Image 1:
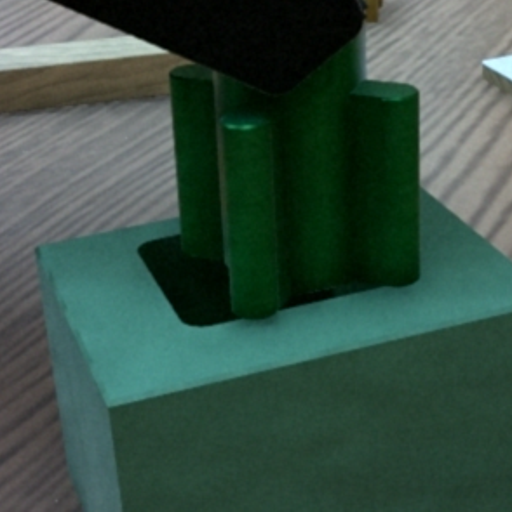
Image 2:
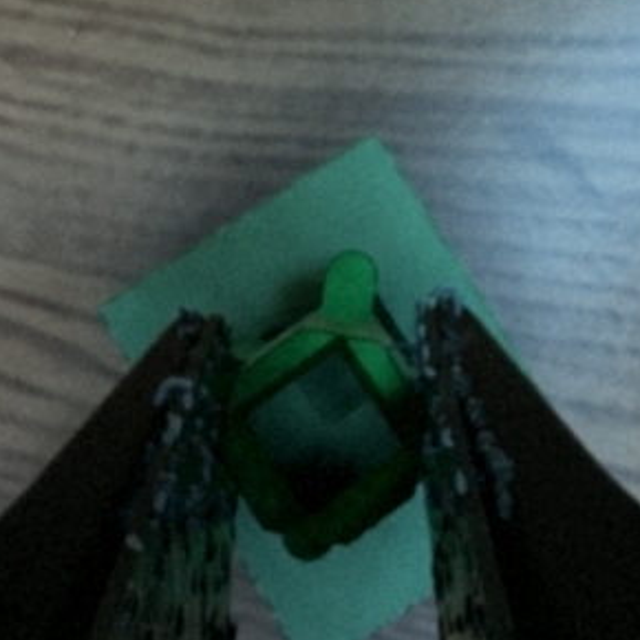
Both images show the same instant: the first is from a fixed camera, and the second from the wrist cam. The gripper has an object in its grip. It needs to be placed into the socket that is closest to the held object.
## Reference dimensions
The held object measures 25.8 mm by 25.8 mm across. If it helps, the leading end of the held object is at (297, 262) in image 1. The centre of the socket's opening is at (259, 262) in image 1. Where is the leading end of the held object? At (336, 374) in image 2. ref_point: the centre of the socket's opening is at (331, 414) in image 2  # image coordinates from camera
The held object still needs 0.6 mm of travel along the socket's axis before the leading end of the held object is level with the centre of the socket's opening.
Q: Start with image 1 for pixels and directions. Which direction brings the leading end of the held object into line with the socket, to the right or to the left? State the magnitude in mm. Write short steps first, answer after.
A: Leading end at (297, 262), socket at (259, 262)
Gap along the axis ≈ 0.6 mm
Pushed straight in, it lands at (297, 266)
Its miss has a component of 37.4 px to the right
Scale that way ≈ 7.42 px/mm
Offset = 37.4 / 7.42 = 5.0 mm
Final answer: left, 5.0 mm
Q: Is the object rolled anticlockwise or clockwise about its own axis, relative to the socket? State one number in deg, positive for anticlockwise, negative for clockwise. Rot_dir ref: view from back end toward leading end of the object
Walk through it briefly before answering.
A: Across its leading end, its midline runs from (206, 282) to (384, 243)
Matched to the socket, that would run from (205, 280) to (386, 245)
So it's rolled about 3° anticlockwise
Final answer: 3
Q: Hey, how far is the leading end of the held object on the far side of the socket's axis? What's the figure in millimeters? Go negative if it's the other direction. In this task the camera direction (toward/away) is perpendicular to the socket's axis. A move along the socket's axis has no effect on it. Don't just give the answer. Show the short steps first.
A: Leading end at (297, 262), socket at (259, 262)
Gap along the axis ≈ 0.6 mm
Pushed straight in, it lands at (297, 266)
Its miss has a component of 7.1 px nearer to the camera
Scale that way ≈ 3.22 px/mm
Offset = 7.1 / 3.22 = 2.2 mm
Final answer: -2.2
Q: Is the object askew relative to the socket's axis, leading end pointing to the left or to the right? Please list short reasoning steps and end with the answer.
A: Leading end at (297, 262)
20 mm back along its center line: (291, 123)
If it were straight, that would be at (286, 123)
The difference has a component of 5.2 px to the right
At about 7.77 px/mm, that's 5.2 / 7.77 = 0.7 mm
Its back end leans asin(0.7 / 20) = 2° that way, so its leading end points to the left
Final answer: left
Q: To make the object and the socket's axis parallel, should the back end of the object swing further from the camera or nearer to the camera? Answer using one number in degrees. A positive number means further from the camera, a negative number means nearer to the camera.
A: 1
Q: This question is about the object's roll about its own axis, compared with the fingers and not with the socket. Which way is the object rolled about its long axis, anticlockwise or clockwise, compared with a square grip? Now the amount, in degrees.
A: anticlockwise, 32 deg
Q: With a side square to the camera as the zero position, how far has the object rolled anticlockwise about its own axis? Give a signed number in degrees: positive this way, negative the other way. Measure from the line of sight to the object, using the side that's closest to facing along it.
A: 22
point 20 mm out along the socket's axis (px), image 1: (247, 125)
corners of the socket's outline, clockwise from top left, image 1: (131, 244), (321, 204), (400, 283), (186, 331)
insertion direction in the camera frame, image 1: [0.09, 0.92, 0.37]
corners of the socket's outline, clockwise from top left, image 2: (190, 380), (362, 270), (474, 448), (298, 564)
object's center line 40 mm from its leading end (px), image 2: (325, 423)
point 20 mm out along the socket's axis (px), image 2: (324, 447)
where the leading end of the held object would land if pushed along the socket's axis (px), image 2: (337, 374)
